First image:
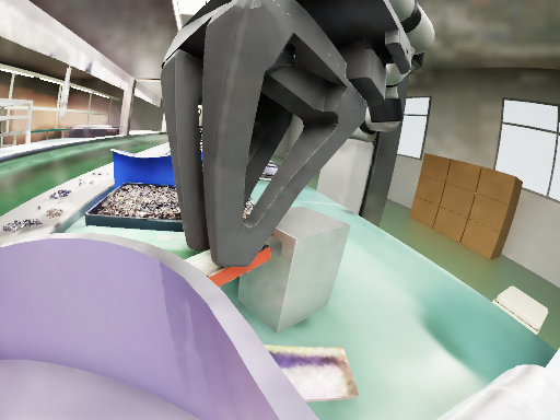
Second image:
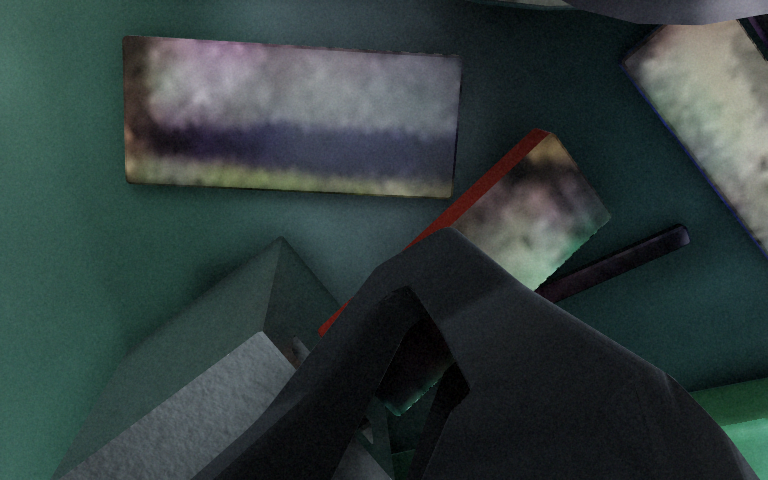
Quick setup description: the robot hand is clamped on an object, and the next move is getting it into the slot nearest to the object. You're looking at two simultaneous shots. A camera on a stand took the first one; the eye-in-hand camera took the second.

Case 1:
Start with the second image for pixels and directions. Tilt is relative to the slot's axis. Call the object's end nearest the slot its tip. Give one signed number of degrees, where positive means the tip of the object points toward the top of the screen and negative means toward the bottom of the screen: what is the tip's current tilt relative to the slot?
-7
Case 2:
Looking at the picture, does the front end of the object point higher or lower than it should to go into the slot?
lower
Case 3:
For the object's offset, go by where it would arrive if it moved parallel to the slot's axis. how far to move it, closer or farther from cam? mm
closer, 3 mm
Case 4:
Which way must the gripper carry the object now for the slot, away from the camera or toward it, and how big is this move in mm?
Toward the camera, 3 mm.
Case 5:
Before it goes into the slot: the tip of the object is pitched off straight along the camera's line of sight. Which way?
Toward the lens
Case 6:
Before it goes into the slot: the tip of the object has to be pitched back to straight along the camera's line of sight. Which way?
Away from the lens
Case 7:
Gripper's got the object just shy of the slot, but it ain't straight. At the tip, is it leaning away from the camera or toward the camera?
Toward
